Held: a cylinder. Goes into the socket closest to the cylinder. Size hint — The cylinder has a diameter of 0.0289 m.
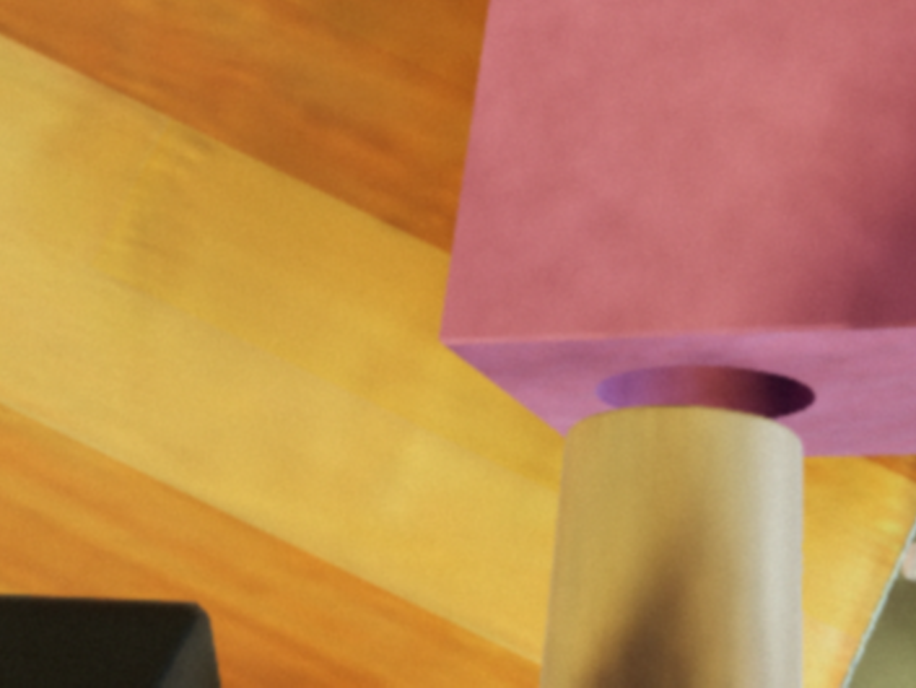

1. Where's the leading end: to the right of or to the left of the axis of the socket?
left

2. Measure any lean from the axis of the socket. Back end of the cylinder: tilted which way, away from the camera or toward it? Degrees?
Toward the camera, 3°

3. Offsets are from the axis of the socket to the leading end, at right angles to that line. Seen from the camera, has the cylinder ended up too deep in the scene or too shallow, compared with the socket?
Too shallow
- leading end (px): (684, 438)
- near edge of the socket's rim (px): (707, 365)
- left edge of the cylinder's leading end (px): (566, 434)
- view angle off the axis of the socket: 76 degrees
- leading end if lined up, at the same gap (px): (702, 470)
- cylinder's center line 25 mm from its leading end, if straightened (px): (673, 673)
